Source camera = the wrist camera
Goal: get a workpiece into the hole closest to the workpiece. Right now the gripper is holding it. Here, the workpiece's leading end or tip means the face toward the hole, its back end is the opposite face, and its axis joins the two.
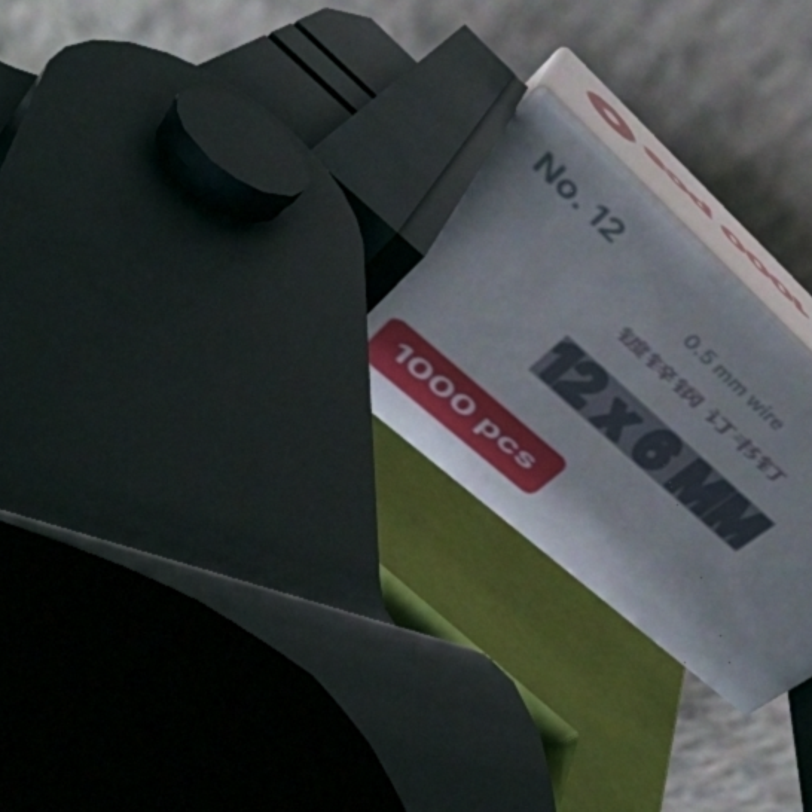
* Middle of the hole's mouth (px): [366, 646]
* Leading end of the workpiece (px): [547, 498]
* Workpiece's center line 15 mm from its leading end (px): [662, 406]
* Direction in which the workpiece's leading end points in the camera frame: [-0.70, 0.61, 0.38]
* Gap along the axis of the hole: 31.4 mm
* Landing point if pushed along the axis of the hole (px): [362, 629]
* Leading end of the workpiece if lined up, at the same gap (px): [553, 515]
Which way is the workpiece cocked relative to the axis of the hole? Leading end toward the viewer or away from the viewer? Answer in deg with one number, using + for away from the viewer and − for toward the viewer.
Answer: -6.4
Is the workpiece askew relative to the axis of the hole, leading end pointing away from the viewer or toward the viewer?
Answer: Toward
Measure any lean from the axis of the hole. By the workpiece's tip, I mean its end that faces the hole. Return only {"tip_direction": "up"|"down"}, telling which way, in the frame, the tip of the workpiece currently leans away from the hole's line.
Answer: {"tip_direction": "down"}
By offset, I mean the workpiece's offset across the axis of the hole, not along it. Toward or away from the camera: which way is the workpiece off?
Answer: Away from the camera
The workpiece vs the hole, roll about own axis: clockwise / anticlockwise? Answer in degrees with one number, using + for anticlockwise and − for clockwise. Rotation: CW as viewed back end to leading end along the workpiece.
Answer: 4.5
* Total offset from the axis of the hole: 1.9 mm
